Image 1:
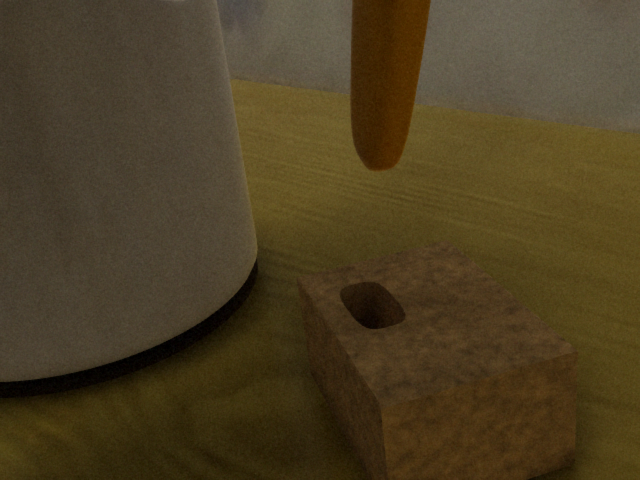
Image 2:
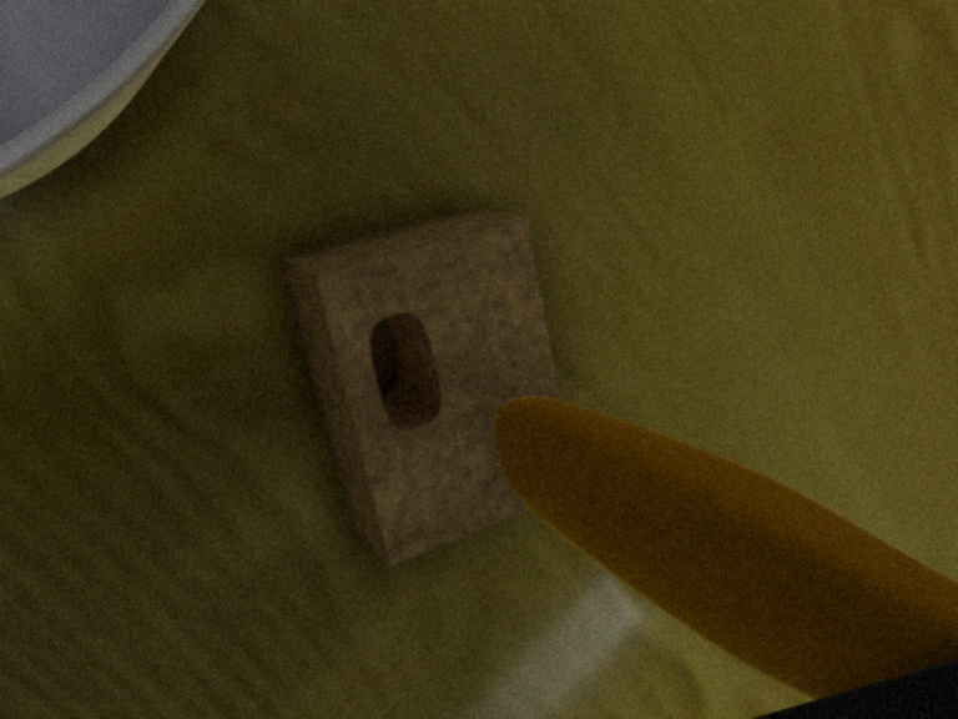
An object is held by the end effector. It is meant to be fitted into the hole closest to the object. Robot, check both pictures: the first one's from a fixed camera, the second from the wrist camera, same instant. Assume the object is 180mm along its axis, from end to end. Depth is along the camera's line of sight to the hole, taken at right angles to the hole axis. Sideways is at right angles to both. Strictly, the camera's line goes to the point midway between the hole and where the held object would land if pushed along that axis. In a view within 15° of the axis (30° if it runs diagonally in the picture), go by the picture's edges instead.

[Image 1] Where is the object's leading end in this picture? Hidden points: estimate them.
[374, 166]

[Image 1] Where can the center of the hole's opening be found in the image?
[371, 304]

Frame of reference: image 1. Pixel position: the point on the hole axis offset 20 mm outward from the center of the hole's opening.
[363, 227]

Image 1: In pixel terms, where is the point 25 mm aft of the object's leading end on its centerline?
[385, 49]

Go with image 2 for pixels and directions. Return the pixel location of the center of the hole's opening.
[406, 372]

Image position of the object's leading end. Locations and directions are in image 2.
[504, 435]

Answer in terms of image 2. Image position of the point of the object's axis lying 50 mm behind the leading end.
[772, 579]

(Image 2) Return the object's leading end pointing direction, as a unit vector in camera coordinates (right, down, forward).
[-0.55, -0.24, 0.80]

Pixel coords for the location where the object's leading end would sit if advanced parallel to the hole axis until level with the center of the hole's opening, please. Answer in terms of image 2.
[423, 385]

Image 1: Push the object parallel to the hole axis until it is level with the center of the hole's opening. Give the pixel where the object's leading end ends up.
[387, 308]

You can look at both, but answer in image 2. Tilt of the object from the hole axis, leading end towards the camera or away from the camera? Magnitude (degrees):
Towards, 10°

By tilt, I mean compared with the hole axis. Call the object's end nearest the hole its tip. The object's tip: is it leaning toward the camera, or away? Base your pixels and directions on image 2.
toward

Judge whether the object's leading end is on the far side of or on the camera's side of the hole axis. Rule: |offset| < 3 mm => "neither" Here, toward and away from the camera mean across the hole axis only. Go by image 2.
Far side

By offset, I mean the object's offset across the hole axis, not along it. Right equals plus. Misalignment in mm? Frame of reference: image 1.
3.7 mm

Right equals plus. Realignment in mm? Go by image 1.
-3.7 mm
